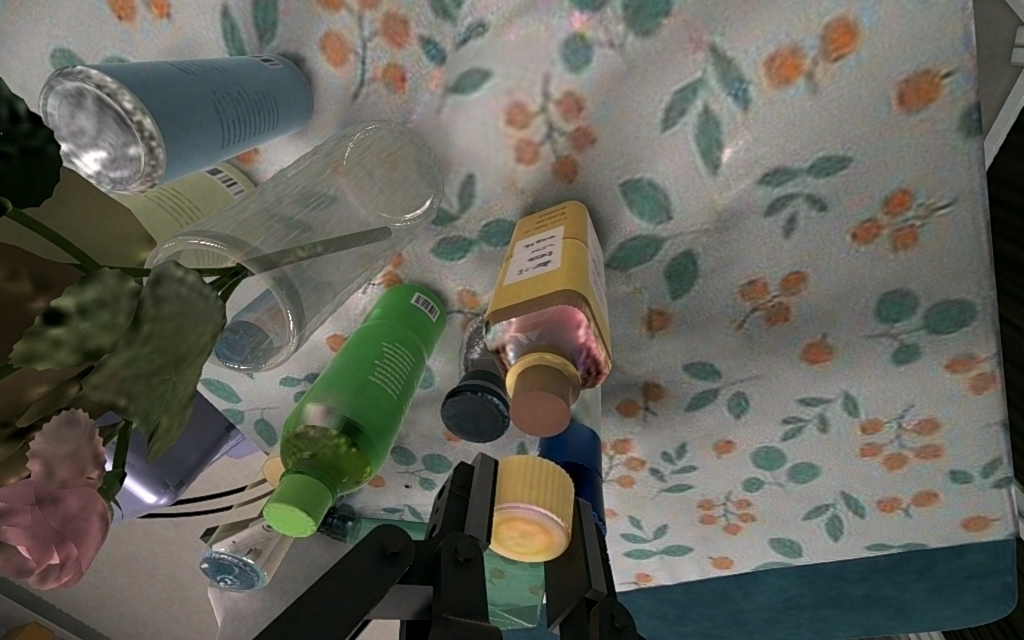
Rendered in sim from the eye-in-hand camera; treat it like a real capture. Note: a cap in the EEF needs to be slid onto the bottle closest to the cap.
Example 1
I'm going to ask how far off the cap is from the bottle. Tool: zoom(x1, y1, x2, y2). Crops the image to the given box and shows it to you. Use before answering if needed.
zoom(390, 350, 660, 620)
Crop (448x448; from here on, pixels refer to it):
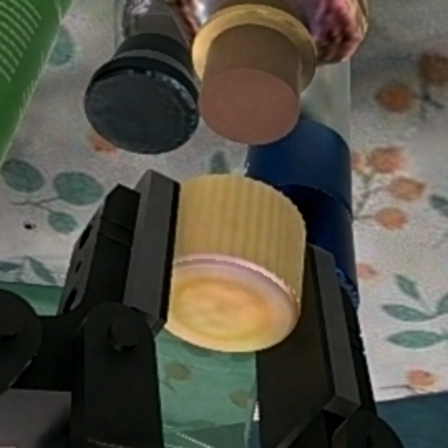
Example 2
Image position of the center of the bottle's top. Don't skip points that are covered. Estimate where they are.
(248, 107)
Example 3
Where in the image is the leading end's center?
(232, 224)
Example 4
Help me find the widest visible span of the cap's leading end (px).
147
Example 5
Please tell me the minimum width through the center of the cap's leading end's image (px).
95
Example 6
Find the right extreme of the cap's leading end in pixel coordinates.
(305, 236)
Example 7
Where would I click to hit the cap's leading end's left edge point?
(160, 211)
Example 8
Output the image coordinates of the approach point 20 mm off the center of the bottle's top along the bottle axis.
(241, 167)
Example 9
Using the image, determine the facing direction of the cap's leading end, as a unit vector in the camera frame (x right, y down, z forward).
[0.16, -0.53, 0.83]
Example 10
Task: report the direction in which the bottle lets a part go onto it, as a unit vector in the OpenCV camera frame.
[0.14, -0.53, 0.84]
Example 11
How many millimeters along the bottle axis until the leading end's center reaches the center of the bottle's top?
38.6 mm
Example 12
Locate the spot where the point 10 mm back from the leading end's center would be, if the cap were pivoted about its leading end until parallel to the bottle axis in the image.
(226, 265)
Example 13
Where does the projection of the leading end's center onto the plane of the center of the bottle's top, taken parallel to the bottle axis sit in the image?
(247, 98)
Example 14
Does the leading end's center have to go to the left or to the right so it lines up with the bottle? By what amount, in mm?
0.4 mm right
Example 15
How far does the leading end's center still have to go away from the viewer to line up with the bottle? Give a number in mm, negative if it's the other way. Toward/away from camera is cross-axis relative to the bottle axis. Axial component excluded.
3.3
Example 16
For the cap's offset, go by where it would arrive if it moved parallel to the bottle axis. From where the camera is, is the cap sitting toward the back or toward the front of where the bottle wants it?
front
